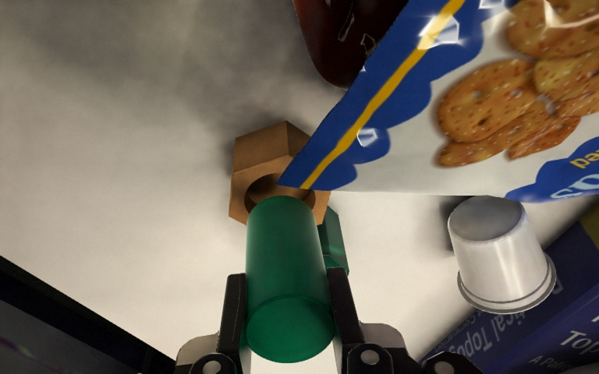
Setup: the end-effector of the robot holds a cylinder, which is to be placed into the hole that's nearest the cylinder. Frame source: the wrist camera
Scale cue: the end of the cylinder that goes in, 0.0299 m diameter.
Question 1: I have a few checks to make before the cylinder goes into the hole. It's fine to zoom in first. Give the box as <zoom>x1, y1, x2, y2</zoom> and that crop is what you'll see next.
<zoom>140, 64, 450, 374</zoom>
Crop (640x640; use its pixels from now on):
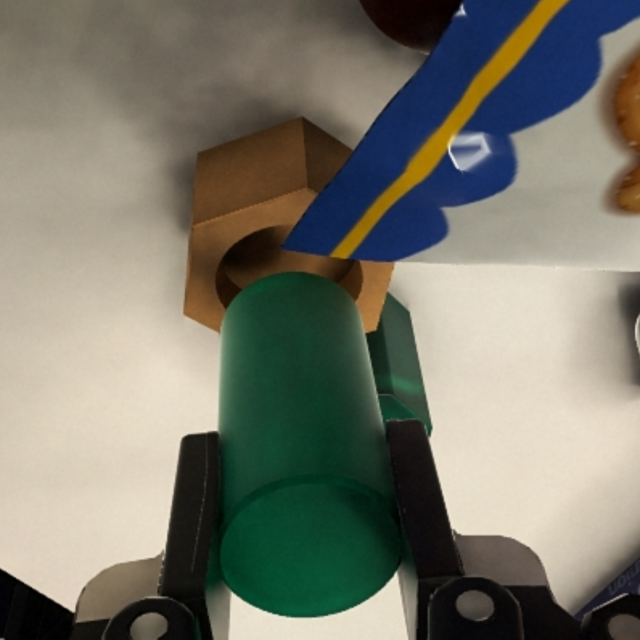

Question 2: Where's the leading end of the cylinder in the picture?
(291, 331)

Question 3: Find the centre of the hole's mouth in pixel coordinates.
(289, 282)

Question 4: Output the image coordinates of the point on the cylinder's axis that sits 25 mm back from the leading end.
(296, 403)

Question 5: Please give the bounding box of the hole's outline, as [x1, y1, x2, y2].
[215, 224, 362, 334]

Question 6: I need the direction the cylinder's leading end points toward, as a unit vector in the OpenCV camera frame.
[-0.07, -0.46, 0.88]

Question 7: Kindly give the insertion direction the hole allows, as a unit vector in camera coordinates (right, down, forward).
[-0.06, -0.65, 0.76]

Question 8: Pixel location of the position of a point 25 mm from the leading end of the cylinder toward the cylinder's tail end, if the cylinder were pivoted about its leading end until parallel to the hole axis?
(296, 426)

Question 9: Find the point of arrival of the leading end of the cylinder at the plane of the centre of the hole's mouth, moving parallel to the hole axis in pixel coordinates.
(290, 294)

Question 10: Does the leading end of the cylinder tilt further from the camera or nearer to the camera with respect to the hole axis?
further

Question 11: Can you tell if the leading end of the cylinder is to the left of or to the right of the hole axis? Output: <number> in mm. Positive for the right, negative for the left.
0

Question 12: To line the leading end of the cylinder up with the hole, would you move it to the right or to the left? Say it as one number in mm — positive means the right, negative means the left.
0

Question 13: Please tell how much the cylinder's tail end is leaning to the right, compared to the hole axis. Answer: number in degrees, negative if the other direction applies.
1

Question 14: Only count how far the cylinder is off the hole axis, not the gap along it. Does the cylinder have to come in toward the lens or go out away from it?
in

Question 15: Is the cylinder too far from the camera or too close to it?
Too far from the camera, by 4 mm.
